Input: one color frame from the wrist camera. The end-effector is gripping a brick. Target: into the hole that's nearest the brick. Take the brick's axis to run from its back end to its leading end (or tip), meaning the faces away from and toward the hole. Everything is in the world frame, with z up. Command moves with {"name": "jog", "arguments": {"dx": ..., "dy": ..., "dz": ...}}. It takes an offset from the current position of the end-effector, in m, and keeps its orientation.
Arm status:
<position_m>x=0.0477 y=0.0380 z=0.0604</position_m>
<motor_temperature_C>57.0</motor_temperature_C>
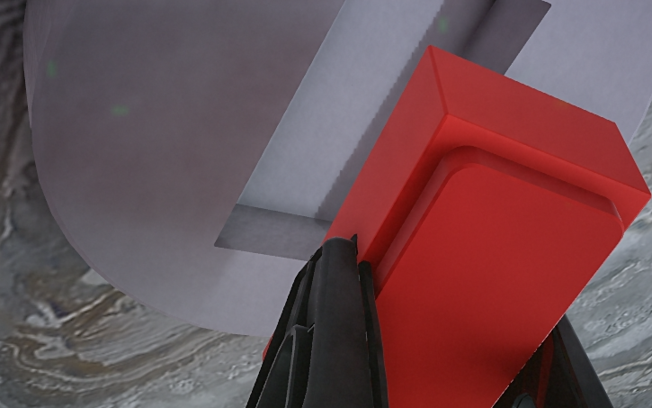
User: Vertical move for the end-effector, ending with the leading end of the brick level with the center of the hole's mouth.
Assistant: {"name": "jog", "arguments": {"dx": 0.0000, "dy": 0.0000, "dz": -0.0314}}
